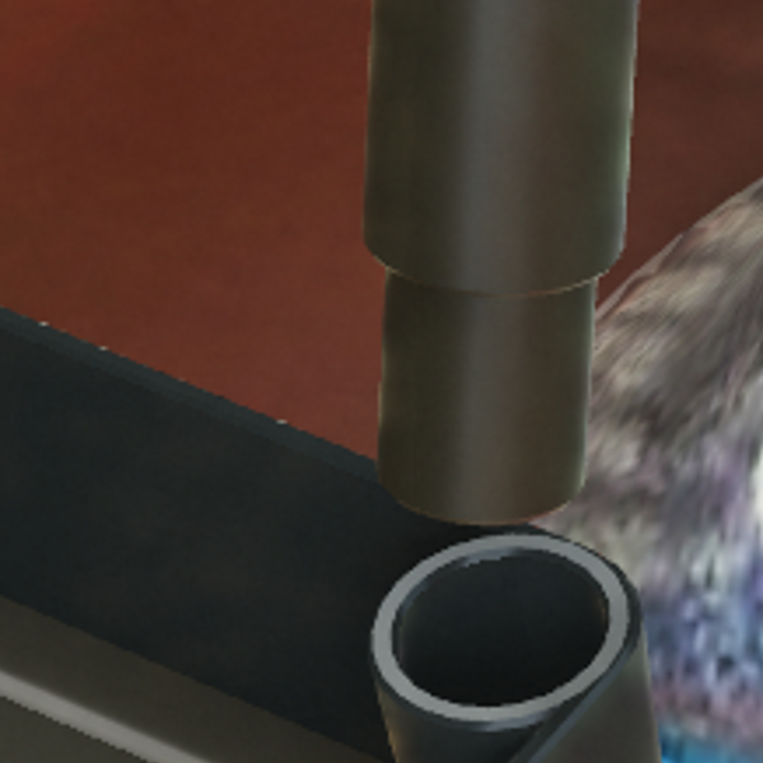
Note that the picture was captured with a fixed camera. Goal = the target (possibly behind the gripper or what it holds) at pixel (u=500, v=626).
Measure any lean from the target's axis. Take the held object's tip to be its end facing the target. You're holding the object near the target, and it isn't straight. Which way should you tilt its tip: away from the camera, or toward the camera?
away
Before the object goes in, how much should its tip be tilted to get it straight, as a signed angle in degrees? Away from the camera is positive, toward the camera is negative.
+17°
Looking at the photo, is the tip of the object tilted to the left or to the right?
To the left.
